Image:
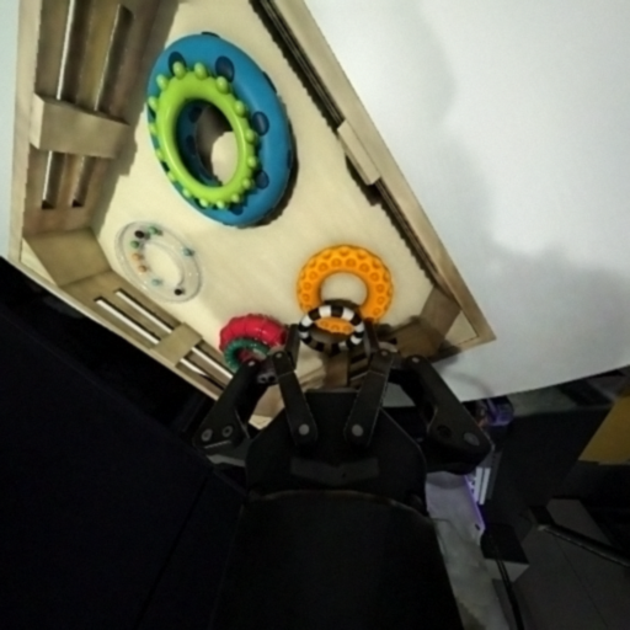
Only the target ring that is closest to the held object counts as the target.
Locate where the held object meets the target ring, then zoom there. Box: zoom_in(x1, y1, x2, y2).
zoom_in(250, 240, 440, 430)
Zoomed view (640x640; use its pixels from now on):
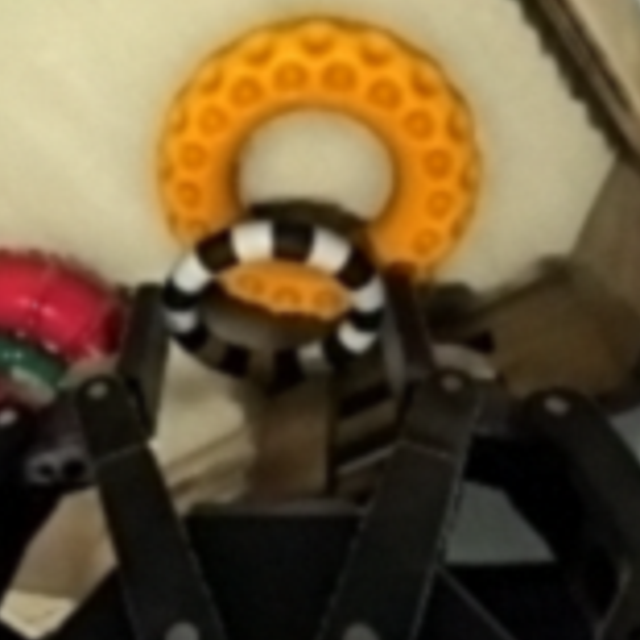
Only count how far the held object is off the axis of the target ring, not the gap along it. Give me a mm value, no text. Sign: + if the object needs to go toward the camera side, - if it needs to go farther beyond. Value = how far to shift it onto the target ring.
26.3
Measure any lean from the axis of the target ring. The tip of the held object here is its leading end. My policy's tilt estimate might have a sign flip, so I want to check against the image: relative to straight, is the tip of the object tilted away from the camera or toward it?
The tip is tilted toward the camera.
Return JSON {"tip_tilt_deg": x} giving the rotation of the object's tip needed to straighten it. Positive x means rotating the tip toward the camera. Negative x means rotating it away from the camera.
{"tip_tilt_deg": -11.1}
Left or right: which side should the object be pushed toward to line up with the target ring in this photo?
right
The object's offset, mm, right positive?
-7.0 mm
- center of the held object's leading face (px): (271, 295)
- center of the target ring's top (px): (310, 201)
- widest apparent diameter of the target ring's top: 294 px
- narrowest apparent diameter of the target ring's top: 262 px
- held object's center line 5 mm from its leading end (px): (272, 309)
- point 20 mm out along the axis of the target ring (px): (306, 240)
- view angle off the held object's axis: 47.8 degrees
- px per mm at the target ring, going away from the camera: 3.4
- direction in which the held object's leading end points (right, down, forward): [0.04, -0.70, 0.72]
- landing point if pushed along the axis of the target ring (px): (274, 278)
